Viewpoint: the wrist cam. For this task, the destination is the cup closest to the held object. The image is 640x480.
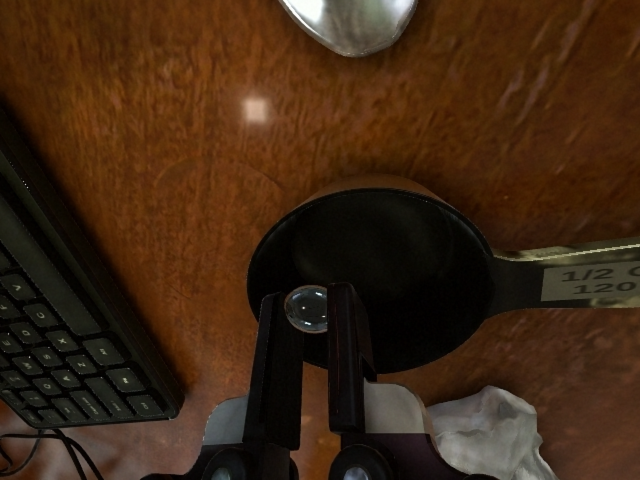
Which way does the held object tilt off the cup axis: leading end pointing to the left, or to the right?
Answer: left
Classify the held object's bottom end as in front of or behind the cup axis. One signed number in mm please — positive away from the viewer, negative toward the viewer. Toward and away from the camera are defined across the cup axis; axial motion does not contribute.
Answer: -3.9
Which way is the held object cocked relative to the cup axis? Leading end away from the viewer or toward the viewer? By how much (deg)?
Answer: 9.7° toward
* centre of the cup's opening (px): [360, 297]
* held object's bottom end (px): [314, 300]
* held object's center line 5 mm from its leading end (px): [312, 313]
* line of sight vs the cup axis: 38.1°
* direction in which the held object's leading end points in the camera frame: [0.09, -0.62, 0.78]
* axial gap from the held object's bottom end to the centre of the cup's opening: 11.2 mm
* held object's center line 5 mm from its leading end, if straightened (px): [311, 311]
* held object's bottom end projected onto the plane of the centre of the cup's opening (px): [320, 279]
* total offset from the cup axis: 15.1 mm
